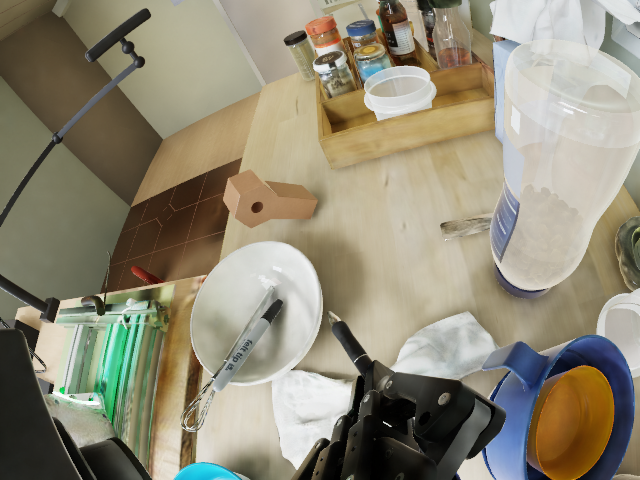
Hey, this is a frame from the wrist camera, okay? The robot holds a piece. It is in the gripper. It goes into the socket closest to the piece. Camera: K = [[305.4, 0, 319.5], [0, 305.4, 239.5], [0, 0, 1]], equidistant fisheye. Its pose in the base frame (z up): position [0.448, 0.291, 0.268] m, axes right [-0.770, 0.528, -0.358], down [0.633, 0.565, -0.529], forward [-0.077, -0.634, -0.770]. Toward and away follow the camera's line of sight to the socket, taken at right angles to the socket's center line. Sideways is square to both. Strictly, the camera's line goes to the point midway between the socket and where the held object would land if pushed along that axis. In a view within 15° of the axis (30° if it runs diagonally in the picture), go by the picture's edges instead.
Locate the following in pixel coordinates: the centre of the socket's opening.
(257, 207)

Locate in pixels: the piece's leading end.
(328, 312)

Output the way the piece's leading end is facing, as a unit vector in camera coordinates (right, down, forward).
[-0.45, -0.56, 0.70]

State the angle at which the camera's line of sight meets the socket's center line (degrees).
38.4

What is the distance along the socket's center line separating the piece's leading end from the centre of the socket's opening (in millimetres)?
146.7

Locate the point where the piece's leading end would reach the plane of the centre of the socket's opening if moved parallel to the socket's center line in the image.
(253, 212)

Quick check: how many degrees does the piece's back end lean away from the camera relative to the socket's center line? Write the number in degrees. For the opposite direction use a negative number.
-4.7

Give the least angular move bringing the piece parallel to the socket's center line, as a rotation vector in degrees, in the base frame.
[-5, 0, 4]

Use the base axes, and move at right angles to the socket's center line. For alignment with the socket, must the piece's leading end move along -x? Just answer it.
Yes

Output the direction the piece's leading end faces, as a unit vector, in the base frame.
[-0.06, -0.99, -0.08]

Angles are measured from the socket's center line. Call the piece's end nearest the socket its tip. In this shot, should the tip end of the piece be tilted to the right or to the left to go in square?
It should be tilted to the left.

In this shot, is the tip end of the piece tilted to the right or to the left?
It's tilted to the right.
